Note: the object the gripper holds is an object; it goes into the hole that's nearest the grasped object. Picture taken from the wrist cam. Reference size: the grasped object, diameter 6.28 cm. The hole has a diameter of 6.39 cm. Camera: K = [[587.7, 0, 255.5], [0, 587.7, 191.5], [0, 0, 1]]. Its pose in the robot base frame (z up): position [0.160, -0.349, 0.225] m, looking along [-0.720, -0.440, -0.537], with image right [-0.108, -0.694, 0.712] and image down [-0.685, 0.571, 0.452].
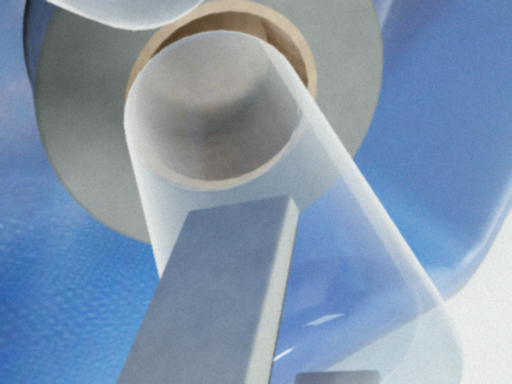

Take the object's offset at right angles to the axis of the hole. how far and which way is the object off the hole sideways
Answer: 5.5 mm left

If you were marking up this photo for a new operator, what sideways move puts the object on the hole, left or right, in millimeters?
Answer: Right, 5.5 mm

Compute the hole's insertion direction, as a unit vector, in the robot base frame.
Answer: [-0.19, -0.39, -0.90]

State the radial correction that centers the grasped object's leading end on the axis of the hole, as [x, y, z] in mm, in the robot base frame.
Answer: [1.6, -5.5, 2.1]

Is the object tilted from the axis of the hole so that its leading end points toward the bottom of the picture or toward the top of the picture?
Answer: Up

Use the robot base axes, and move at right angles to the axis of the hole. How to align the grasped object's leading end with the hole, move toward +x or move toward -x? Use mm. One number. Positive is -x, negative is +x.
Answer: -1.6

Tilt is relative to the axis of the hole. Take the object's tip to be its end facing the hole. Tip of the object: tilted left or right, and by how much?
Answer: Right by 6.0°

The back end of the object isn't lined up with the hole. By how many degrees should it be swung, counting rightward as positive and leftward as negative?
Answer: +6.0°

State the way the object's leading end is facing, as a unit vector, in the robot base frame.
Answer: [-0.17, -0.49, -0.85]

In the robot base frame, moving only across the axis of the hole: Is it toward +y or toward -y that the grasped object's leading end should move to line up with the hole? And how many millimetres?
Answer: -y, 5.5 mm

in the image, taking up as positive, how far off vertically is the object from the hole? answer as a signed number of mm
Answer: -2.7 mm

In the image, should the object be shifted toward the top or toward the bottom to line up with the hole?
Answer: Toward the top
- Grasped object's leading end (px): (215, 117)
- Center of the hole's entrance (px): (226, 102)
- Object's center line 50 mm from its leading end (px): (250, 197)
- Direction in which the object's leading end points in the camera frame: [-0.25, -0.55, 0.79]
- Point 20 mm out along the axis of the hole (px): (244, 125)
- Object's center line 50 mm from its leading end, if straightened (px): (268, 188)
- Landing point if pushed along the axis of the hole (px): (211, 111)
